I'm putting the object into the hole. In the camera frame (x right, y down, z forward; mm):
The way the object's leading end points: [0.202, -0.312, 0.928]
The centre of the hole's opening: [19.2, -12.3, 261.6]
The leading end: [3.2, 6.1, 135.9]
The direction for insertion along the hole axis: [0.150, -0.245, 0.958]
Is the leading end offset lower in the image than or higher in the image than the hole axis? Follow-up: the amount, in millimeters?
Higher, 13.4 mm
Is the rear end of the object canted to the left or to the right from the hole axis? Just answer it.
Left
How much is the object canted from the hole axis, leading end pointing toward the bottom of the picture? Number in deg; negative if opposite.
-4
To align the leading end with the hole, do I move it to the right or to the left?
Left
